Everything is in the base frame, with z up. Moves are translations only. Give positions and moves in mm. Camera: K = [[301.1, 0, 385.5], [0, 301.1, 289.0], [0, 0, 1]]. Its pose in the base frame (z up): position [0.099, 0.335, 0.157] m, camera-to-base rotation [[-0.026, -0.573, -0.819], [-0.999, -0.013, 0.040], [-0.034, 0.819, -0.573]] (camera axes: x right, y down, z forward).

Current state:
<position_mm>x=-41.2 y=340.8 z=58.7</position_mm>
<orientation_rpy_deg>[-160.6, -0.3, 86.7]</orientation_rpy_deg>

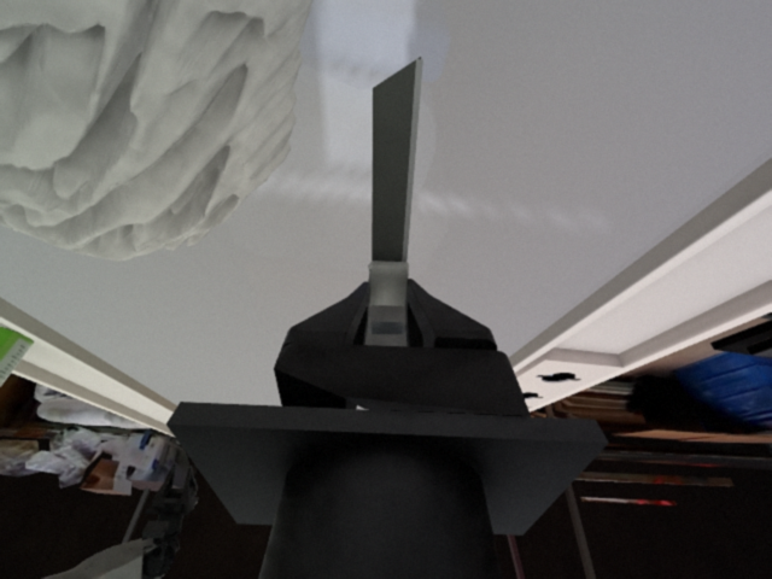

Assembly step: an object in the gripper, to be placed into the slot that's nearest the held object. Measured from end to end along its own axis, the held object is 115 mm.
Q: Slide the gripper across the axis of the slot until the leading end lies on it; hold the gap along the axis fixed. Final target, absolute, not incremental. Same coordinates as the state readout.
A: x=-41.2 y=340.2 z=58.3
